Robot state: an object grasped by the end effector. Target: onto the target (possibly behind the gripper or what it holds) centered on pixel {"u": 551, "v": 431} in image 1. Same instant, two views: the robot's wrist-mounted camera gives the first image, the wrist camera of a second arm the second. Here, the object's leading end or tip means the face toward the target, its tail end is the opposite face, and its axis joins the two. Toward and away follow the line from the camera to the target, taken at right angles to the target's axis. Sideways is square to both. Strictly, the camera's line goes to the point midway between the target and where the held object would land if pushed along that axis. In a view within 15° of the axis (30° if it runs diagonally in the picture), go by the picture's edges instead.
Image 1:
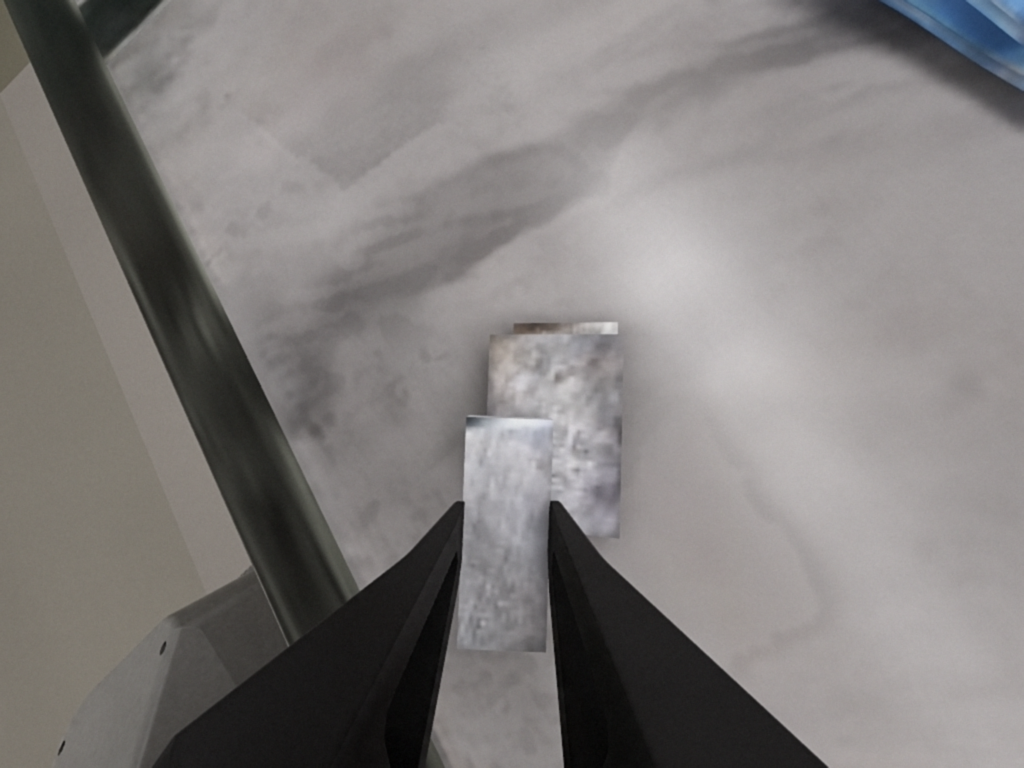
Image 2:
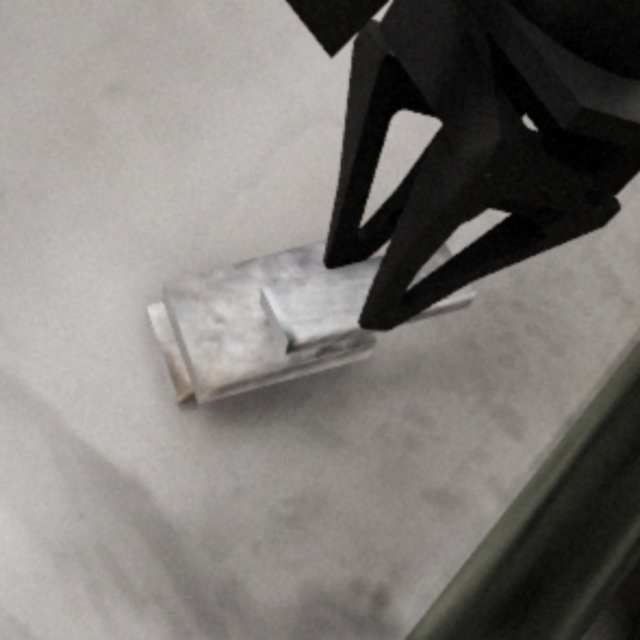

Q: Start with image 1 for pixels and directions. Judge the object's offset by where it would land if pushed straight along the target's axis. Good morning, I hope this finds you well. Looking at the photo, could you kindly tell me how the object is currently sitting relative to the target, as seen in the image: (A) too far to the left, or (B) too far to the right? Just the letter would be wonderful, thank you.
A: A
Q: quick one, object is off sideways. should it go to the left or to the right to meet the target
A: to the right
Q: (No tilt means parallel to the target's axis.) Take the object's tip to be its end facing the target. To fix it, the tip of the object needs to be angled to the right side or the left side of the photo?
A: It needs to be angled to the right side.
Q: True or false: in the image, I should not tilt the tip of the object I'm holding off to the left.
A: True
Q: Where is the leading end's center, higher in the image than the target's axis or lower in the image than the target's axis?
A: Lower
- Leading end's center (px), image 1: (506, 523)
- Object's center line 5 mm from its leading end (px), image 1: (505, 529)
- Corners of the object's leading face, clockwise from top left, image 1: (469, 415), (550, 418), (543, 634), (460, 630)
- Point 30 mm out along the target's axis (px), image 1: (544, 442)
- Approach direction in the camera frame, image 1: [0.19, 0.04, 0.98]
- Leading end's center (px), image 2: (362, 304)
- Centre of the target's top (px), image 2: (269, 311)
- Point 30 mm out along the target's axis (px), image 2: (283, 263)
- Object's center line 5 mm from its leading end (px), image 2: (365, 295)
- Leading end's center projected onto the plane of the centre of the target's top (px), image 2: (355, 320)
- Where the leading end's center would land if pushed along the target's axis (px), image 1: (512, 512)
